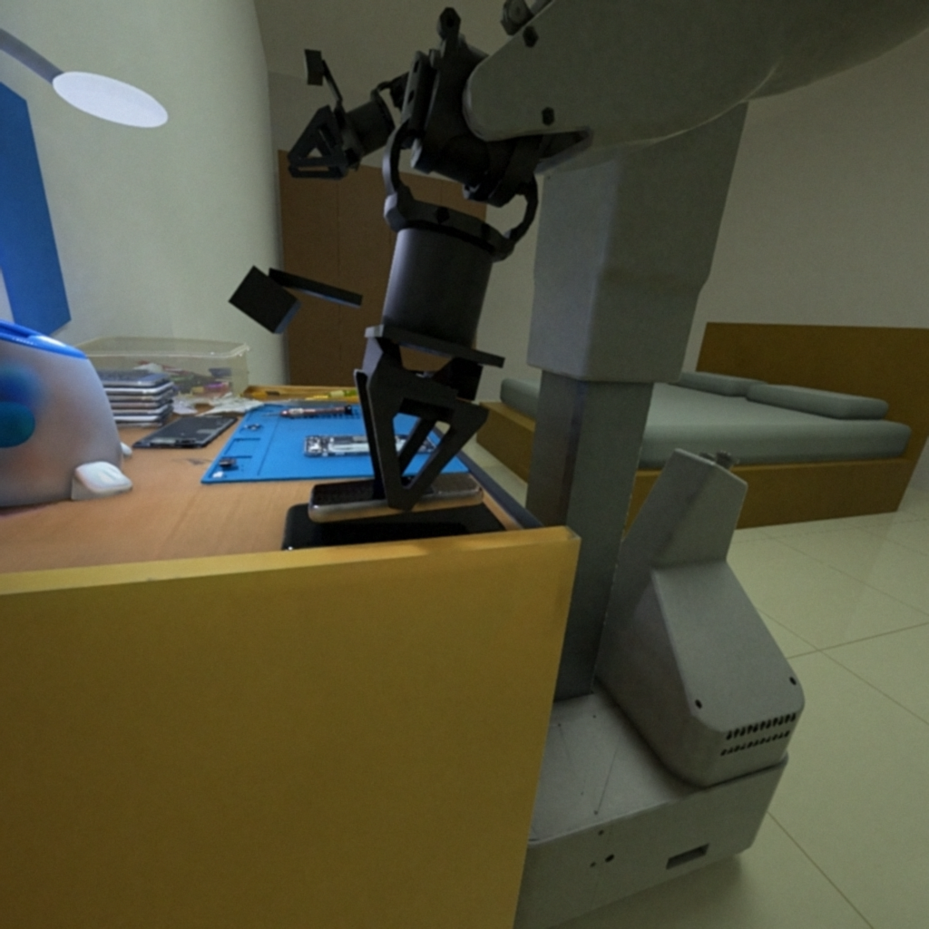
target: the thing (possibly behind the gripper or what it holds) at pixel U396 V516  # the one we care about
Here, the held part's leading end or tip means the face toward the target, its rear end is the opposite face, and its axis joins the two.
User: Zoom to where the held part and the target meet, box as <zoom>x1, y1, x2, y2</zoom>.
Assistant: <zoom>240, 350, 610, 720</zoom>
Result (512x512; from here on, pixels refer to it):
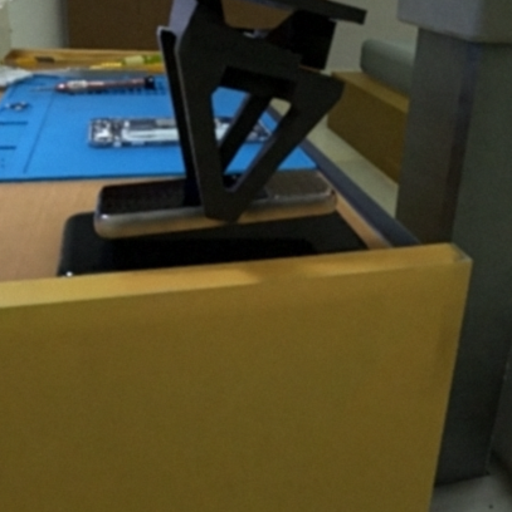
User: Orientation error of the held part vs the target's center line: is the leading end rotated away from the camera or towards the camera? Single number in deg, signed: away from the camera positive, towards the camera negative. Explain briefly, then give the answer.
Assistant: If it were straight, the held part would be seen about 66° from end-on
It's seen about 68° from end-on
Its rear end leans 68 - 66 = 2° away from the camera, so its leading end points towards the camera
So: -2
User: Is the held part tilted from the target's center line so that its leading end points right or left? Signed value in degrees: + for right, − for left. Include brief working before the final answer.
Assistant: Leading end at (218, 210)
10 mm back along its center line: (217, 190)
If it were straight, that would be at (218, 190)
The difference has a component of 1.4 px left
At about 2.13 px/mm, that's 1.4 / 2.13 = 0.7 mm
Its rear end leans asin(0.7 / 10) = 4° that way, so its leading end points right
So: 4
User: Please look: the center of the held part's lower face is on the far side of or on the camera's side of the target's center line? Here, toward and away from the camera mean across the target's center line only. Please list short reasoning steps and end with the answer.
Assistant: Leading end at (218, 210), target at (216, 230)
Gap along the axis ≈ 12.9 mm
Pushed straight on, it lands at (217, 234)
Its miss has a component of 3.9 px towards the camera
Scale that way ≈ 0.89 px/mm
Offset = 3.9 / 0.89 = 4.4 mm
So: camera's side
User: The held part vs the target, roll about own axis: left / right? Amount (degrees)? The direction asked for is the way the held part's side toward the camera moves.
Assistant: left, 1°
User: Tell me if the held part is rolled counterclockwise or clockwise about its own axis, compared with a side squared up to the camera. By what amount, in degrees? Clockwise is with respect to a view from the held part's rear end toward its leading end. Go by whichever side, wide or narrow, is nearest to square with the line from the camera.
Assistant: counterclockwise, 7°
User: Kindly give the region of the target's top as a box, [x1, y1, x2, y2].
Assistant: [55, 196, 375, 278]
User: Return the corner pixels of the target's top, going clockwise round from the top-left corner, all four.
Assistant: (66, 211), (327, 196), (375, 250), (55, 278)
